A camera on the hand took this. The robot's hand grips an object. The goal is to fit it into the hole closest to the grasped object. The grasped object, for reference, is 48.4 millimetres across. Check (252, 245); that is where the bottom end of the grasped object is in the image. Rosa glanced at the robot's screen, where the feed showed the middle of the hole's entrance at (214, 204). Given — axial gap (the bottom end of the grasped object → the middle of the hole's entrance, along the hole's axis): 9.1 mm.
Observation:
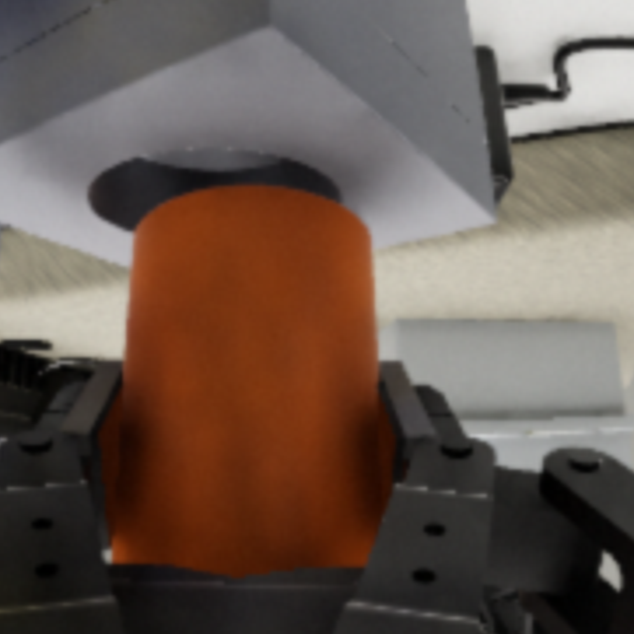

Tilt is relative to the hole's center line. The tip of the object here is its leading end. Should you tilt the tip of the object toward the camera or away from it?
toward
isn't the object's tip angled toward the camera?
no
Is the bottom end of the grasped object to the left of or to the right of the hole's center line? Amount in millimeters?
right, 8.0 mm
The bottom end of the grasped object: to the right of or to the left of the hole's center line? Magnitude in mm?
right, 8.0 mm
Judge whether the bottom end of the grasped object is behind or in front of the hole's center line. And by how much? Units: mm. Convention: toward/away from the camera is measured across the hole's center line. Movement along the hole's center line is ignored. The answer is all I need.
in front, 0.5 mm
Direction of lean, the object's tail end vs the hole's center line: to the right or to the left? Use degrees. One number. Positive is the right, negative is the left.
-1
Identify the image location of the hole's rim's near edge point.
(211, 148)
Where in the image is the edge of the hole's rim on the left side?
(88, 204)
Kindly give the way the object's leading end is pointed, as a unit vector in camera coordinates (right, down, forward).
[0.01, -0.91, 0.42]
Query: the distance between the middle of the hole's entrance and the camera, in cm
16.3 cm
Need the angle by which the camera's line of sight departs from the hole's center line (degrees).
68°
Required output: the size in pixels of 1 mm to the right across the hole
4.8
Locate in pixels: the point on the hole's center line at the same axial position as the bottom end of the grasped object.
(213, 246)
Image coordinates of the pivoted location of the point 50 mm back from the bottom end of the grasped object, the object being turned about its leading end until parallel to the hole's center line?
(253, 495)
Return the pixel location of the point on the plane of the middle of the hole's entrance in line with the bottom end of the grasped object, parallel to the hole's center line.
(252, 204)
